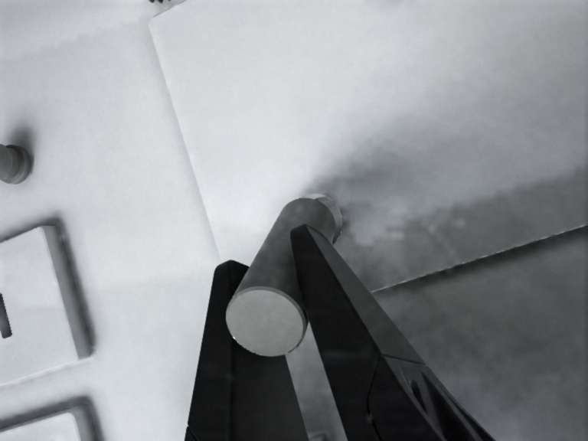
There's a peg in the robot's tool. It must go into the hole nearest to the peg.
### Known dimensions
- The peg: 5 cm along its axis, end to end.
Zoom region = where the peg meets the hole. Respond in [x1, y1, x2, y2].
[140, 40, 470, 370]
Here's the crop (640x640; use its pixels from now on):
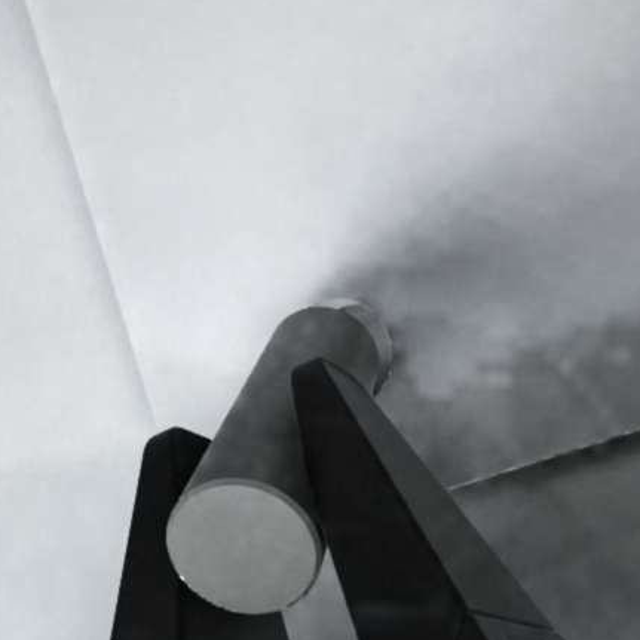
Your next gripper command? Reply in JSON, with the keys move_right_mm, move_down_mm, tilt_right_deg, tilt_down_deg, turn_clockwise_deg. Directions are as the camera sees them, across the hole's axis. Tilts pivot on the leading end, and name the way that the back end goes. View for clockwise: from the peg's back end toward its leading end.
{"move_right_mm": 0.1, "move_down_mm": -0.6, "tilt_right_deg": -4, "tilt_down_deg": -24, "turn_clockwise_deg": 0}
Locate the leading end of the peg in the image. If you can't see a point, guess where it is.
(323,358)
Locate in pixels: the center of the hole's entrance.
(337,354)
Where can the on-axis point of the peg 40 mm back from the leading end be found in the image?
(262,501)
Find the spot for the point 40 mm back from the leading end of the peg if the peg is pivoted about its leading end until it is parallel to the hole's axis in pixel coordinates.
(224,353)
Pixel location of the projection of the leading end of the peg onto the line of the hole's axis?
(324,353)
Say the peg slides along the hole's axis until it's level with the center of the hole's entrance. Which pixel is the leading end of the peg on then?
(336,358)
